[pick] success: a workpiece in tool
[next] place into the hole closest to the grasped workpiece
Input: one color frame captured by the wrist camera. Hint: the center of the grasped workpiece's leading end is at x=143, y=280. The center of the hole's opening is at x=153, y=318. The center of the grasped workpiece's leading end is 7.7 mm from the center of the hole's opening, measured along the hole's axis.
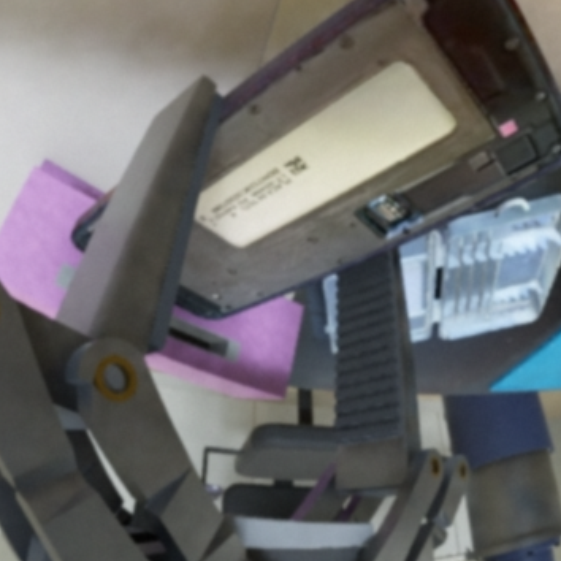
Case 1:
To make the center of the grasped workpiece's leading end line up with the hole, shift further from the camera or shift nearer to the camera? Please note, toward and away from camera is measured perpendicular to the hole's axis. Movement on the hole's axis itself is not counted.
further
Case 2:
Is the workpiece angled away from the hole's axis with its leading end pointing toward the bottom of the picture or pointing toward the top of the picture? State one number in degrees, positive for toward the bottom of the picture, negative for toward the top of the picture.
+3
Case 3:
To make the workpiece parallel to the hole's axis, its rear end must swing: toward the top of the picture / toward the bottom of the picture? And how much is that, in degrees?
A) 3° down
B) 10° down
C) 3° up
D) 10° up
A
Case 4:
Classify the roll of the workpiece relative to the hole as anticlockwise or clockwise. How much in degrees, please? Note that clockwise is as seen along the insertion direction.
0°
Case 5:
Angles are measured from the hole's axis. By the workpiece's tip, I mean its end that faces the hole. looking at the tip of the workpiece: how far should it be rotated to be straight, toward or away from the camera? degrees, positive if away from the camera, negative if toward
+14°
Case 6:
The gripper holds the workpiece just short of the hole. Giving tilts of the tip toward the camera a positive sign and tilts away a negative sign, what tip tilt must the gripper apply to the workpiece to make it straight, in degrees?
-14°
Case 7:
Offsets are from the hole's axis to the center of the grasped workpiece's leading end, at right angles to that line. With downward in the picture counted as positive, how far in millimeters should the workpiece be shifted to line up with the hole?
+15.4 mm
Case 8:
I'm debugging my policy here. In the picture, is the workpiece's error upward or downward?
Upward
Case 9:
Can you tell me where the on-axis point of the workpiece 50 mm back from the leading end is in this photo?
x=231, y=231
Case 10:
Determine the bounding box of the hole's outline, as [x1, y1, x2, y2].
[68, 270, 229, 357]
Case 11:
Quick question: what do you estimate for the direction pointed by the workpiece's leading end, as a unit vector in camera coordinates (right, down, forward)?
[-0.74, 0.45, 0.51]
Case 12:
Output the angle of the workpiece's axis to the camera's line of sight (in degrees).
38°
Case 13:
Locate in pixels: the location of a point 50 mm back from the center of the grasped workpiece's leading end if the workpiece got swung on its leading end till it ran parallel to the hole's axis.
x=205, y=250
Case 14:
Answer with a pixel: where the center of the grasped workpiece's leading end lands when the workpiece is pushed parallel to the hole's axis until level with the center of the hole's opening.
x=136, y=283
